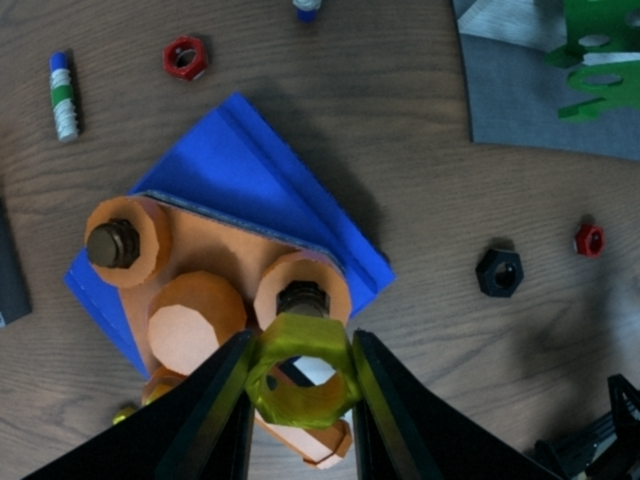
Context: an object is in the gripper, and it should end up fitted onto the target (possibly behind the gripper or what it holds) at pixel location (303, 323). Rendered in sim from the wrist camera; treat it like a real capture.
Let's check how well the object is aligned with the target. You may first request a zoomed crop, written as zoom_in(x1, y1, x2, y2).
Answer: zoom_in(230, 290, 400, 460)
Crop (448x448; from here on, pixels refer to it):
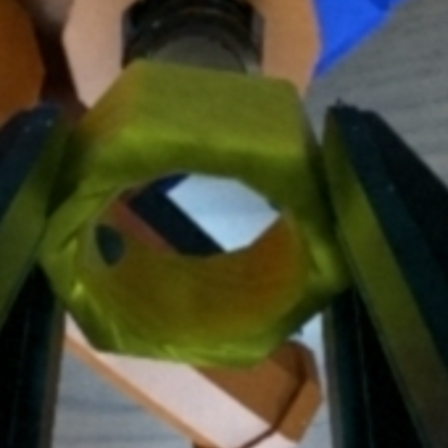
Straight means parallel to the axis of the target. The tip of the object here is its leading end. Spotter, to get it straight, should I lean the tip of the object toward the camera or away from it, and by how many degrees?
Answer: Away from the camera, 6°
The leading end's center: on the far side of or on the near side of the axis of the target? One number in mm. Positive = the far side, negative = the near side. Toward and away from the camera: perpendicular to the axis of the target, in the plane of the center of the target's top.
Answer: 0.1
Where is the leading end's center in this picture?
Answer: [194, 180]
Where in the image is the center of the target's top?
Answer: [194, 88]
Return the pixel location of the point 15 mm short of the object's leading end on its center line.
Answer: [191, 260]
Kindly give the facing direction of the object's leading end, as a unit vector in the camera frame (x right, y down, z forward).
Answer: [-0.03, -0.23, 0.97]
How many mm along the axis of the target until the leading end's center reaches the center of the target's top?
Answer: 28.1 mm
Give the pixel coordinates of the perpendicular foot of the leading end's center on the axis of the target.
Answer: [196, 179]
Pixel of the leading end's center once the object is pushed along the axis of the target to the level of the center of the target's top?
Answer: [193, 89]
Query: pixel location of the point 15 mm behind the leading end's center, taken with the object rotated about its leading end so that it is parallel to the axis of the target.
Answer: [195, 249]
